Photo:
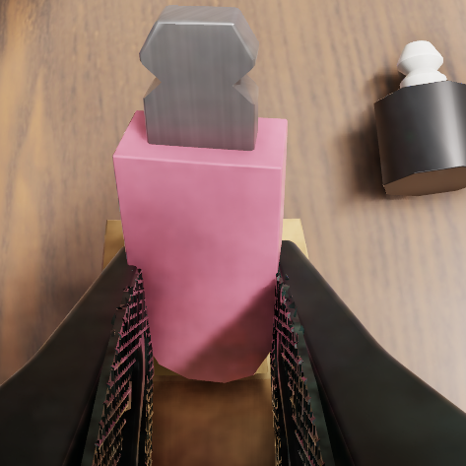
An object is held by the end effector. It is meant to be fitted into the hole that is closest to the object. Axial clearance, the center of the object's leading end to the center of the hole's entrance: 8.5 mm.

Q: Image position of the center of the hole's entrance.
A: (207, 346)

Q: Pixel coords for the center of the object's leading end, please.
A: (211, 355)

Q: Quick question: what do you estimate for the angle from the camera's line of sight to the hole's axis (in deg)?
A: 32 degrees

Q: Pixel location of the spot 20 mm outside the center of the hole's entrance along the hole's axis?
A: (211, 280)

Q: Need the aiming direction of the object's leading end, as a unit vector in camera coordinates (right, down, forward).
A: [0.03, 0.89, 0.46]

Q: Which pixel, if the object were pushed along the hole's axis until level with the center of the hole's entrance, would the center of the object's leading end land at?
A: (210, 380)

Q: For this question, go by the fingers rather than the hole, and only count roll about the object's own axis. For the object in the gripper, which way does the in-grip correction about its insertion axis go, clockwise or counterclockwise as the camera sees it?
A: counterclockwise

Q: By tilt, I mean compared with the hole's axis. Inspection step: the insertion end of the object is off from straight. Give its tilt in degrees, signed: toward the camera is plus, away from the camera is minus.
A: 6°

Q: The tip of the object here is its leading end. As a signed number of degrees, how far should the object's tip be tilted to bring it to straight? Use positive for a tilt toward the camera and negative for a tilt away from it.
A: -6°

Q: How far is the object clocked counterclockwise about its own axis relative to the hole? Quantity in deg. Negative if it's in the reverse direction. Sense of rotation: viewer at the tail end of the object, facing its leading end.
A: -12

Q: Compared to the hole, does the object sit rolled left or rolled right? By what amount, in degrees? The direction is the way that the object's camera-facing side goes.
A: left, 12 degrees

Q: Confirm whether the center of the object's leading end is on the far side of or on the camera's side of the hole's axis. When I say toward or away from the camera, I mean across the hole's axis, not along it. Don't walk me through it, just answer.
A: camera's side

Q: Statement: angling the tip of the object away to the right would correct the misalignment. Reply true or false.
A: false

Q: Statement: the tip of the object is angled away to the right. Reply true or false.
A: true
